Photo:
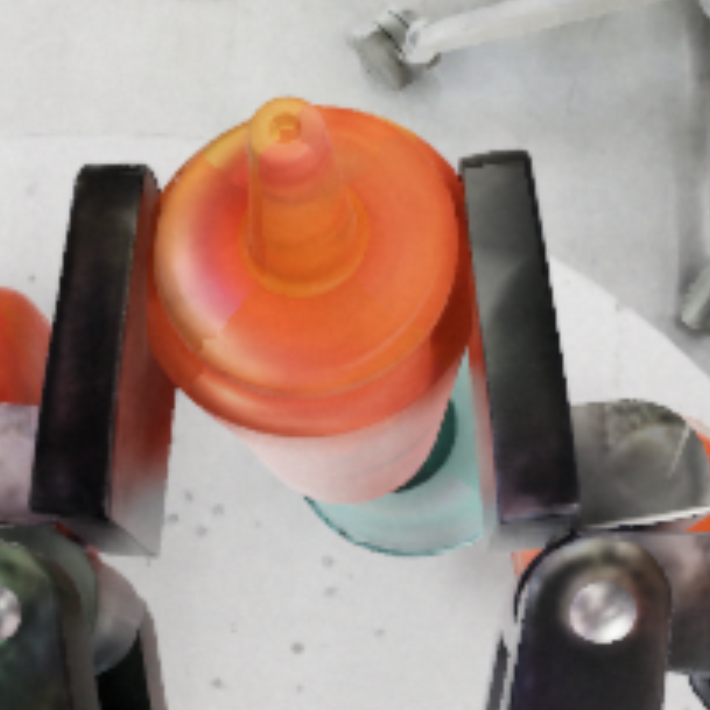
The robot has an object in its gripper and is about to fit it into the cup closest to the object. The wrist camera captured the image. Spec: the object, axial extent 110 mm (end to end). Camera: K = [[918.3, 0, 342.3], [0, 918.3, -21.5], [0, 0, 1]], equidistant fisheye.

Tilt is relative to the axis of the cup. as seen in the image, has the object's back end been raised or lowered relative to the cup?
it's been raised.

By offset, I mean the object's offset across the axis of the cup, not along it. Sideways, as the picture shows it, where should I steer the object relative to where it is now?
Further right

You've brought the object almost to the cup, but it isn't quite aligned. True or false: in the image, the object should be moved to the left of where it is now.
False

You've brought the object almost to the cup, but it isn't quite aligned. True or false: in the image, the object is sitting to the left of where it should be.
True

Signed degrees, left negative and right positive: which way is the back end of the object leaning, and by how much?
-4°

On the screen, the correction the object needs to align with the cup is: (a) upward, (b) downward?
(b) downward

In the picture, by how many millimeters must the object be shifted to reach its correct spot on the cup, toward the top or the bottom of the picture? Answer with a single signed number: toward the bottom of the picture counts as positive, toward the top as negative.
+5.0 mm

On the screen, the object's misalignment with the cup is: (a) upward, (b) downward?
(a) upward
